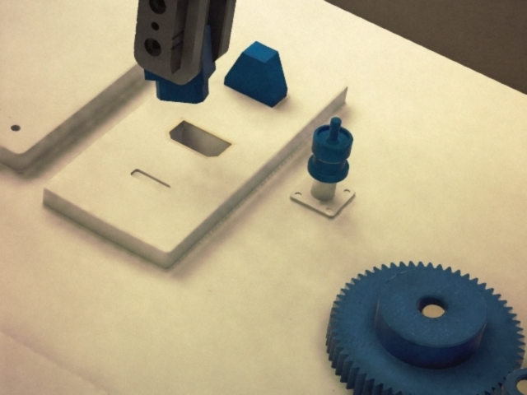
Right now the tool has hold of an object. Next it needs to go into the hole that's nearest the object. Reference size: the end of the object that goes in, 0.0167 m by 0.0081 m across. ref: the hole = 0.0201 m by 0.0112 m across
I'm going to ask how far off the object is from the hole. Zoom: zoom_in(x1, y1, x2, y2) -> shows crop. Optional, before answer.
zoom_in(110, 30, 320, 240)
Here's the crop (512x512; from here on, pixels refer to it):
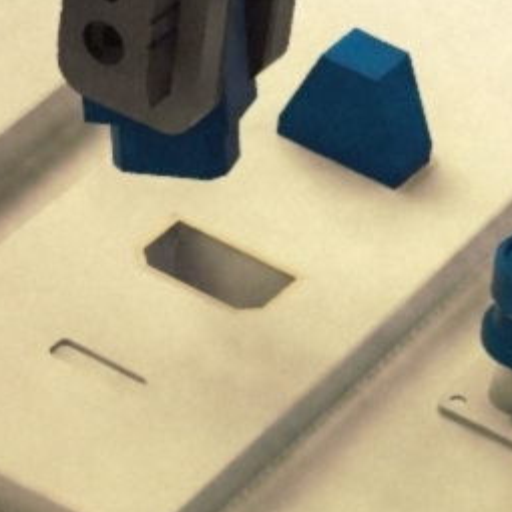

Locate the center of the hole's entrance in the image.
(215, 267)

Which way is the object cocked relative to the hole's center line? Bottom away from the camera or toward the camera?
Toward

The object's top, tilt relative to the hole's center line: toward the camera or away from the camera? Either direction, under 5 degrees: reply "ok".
Away

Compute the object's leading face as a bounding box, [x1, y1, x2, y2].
[115, 145, 240, 180]

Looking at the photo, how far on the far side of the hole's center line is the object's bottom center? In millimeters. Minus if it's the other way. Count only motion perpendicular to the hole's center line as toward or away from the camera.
-3.3

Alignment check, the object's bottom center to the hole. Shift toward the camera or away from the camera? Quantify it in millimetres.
Away, 3.3 mm

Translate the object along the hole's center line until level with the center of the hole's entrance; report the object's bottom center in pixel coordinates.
(161, 275)

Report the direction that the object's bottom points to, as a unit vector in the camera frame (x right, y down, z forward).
[0.05, 0.86, 0.51]

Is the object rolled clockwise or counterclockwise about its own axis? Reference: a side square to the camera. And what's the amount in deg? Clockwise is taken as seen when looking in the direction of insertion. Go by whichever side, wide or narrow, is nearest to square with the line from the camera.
Clockwise, 21 degrees

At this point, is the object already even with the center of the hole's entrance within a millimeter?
No

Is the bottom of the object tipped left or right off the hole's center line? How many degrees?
Right, 10 degrees

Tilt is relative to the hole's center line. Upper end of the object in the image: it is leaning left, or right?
left

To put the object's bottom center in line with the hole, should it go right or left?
Right

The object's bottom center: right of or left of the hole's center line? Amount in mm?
Left, 7.4 mm

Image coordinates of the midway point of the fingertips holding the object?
(176, 29)

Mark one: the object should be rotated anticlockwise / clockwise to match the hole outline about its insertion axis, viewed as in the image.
clockwise

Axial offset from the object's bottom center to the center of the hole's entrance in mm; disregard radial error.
20.1 mm

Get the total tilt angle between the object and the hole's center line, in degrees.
14 degrees
